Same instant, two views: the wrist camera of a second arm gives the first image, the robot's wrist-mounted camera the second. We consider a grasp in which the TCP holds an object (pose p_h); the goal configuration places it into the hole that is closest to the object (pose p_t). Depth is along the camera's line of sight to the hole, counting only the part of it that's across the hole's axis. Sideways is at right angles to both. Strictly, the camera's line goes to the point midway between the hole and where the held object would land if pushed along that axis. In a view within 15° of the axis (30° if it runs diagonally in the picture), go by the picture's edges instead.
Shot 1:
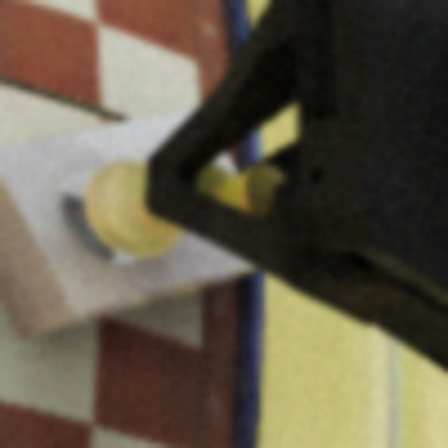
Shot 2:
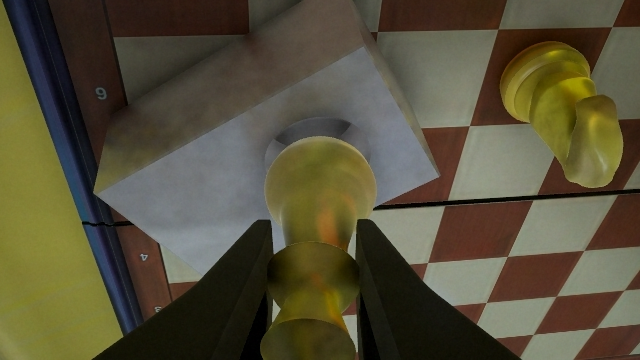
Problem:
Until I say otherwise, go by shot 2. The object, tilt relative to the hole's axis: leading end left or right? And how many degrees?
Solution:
right, 9 degrees

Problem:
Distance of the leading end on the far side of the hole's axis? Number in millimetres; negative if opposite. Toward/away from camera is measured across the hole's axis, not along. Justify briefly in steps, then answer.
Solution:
Shot 2: leading end at (321, 179), hole at (318, 159)
Shot 1: leading end at (122, 209), hole at (107, 216)
Let g be the gap along the axis, d the offset away from shot 2's camera, and s the offset to the right in shot 2
s ≈ -0.2 mm
In shot 2 it looks 4.8 mm out along the axis: 0.67 g + 0.74 d = 4.8
In shot 1 it looks 0.4 mm across the axis (down is positive): -0.84 d - 0.54 s = 0.4
Solving: g = 7.5 mm, d = -0.3 mm
Answer: -0.3

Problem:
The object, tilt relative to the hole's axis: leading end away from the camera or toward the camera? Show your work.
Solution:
If it were straight, the object would be seen about 44° from end-on
It's seen about 34° from end-on
Its back end leans 44 - 34 = 10° toward the camera, so its leading end points away from the camera
Answer: away

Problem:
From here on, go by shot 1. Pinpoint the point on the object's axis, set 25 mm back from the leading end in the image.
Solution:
(190, 202)

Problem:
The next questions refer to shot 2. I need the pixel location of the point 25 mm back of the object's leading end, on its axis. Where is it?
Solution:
(315, 248)

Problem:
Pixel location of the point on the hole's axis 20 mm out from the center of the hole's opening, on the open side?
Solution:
(329, 218)

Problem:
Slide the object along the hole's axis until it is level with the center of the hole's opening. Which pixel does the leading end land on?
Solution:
(317, 158)

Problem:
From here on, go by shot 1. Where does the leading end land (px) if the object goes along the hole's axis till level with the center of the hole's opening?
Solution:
(108, 217)
